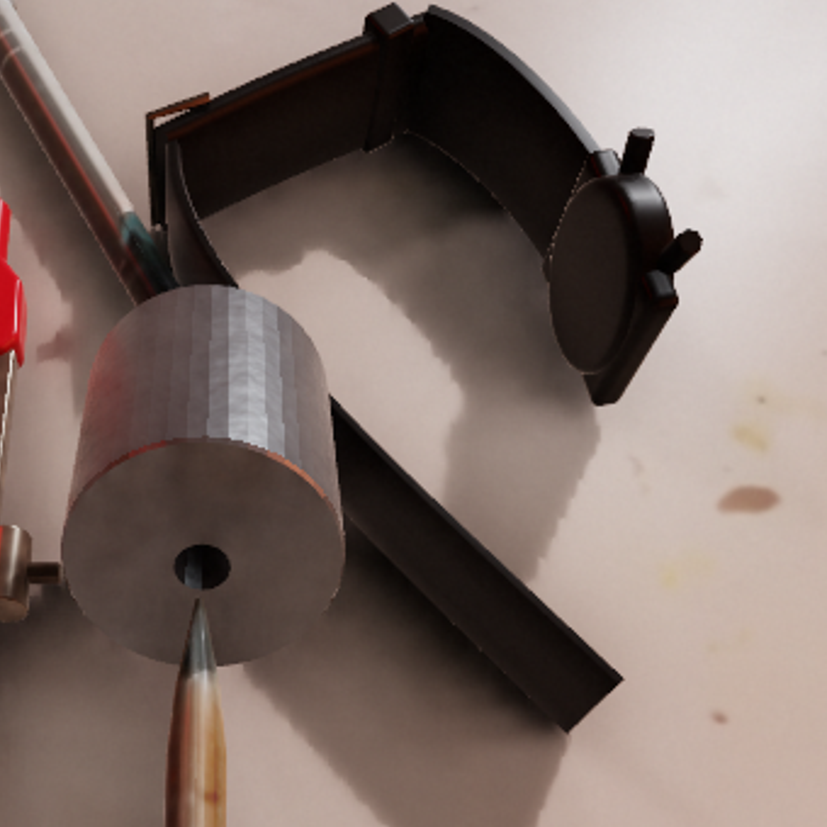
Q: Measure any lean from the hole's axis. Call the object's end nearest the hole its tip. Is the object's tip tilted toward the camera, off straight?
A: Yes.

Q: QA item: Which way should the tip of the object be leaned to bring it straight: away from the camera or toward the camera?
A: The tip should be leaned 19° away from the camera.

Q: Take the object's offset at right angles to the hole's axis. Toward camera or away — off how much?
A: 2.9 mm away from the camera.
